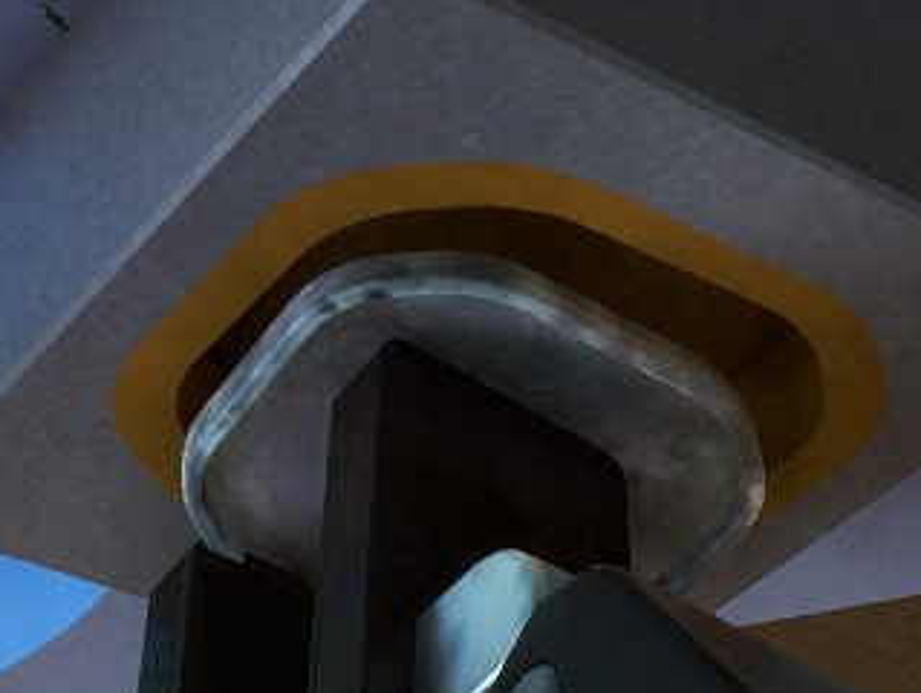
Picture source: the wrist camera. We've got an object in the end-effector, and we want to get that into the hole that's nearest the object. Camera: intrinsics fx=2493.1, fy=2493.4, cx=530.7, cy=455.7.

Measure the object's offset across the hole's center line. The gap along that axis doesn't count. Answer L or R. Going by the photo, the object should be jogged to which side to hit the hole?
R
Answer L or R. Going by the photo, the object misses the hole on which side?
L
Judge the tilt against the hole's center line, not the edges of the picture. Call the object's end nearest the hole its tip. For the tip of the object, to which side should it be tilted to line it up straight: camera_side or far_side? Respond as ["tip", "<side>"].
["tip", "camera_side"]
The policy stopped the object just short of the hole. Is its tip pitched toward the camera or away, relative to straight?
Its tip is pitched away from the camera.
